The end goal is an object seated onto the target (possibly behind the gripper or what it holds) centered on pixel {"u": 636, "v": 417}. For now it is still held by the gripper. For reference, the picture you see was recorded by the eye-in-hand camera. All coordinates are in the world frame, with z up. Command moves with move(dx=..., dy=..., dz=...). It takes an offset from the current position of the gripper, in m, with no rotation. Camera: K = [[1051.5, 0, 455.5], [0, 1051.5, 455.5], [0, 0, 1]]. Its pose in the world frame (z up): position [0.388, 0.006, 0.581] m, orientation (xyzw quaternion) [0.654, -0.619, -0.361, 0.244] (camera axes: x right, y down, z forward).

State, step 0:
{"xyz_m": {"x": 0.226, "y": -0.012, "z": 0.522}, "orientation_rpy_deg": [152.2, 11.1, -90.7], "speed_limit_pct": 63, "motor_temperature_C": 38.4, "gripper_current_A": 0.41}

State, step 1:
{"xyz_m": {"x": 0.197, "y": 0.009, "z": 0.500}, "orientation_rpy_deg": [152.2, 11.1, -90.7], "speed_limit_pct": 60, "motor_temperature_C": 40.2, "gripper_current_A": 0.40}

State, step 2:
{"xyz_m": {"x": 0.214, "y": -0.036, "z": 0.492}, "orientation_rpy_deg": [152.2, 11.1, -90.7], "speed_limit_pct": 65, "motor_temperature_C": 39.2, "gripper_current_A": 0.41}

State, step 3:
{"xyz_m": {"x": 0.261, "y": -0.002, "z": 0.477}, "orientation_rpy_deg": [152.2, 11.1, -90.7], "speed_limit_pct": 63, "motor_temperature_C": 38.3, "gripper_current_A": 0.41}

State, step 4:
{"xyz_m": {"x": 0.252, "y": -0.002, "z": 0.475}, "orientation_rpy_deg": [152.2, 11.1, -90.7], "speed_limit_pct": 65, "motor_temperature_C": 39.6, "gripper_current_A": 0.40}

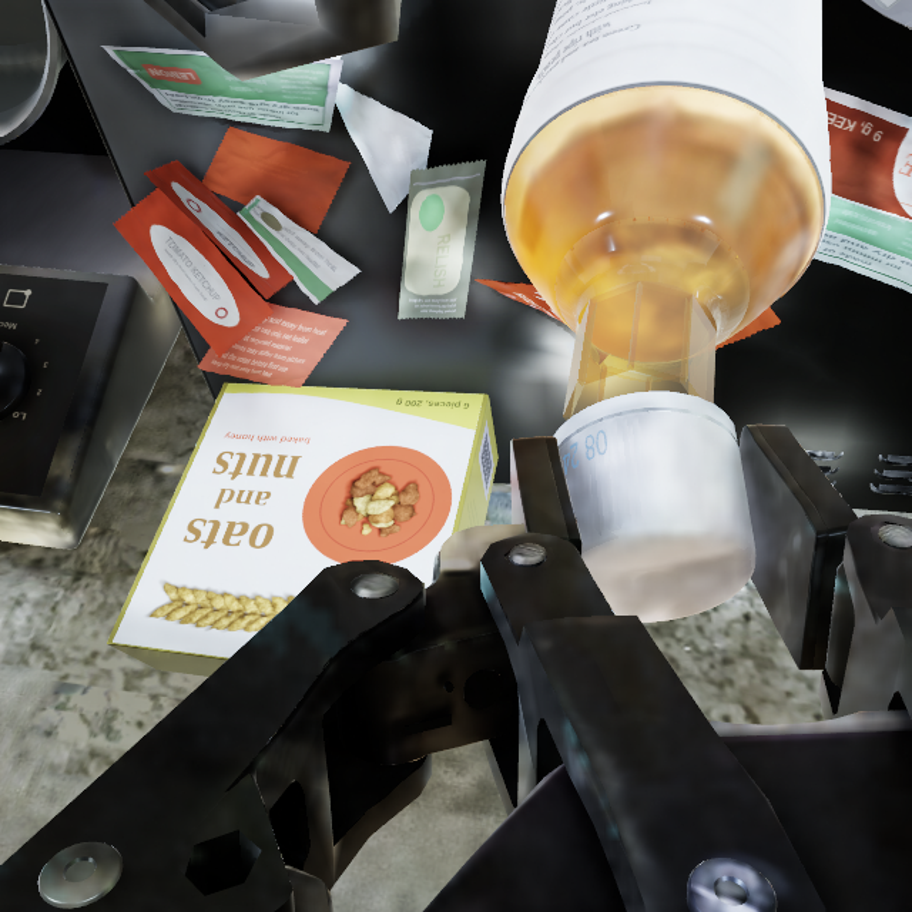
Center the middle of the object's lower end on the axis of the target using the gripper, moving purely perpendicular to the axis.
move(dx=-0.004, dy=0.001, dz=0.000)
